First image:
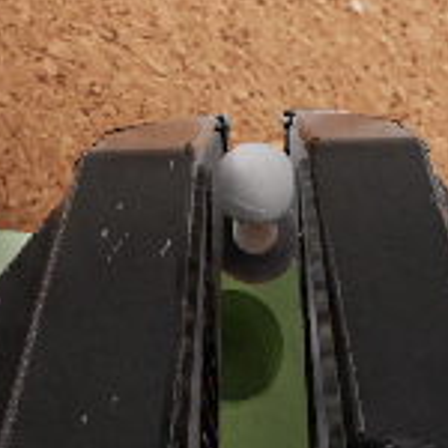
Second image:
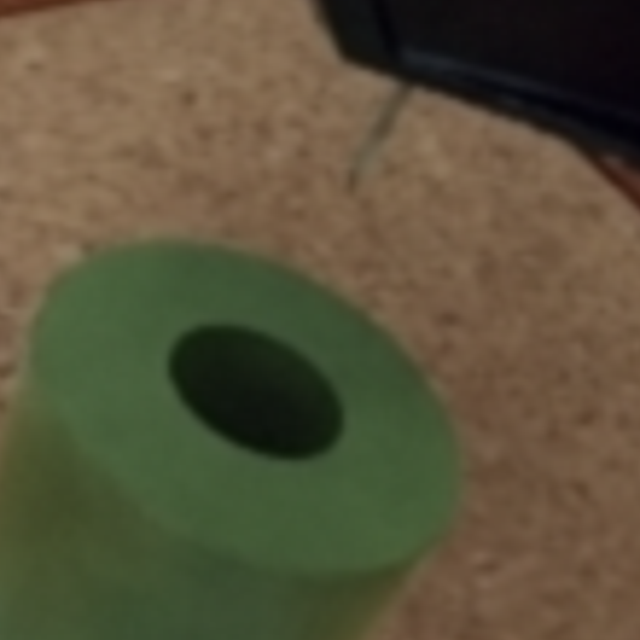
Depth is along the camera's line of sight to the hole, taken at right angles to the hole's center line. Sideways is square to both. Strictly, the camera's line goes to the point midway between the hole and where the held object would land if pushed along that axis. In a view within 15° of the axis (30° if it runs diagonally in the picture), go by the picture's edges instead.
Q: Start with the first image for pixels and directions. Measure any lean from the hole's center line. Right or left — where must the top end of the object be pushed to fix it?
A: It must be pushed to the right.
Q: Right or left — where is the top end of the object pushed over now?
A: It is pushed over to the left.
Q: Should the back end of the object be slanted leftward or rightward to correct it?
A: It should be slanted rightward.
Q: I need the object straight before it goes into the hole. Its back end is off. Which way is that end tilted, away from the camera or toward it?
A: Toward the camera.
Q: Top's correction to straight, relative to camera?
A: 3° away from the camera.
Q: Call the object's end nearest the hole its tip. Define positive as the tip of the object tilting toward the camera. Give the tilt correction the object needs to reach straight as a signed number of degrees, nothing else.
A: 3
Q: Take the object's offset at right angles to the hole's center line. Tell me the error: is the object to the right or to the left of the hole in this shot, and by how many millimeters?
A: To the right, 0.8 millimeters
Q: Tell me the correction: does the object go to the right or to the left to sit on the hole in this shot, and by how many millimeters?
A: To the left, 0.8 millimeters
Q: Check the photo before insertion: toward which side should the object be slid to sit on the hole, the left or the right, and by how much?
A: The left, 0.8 mm
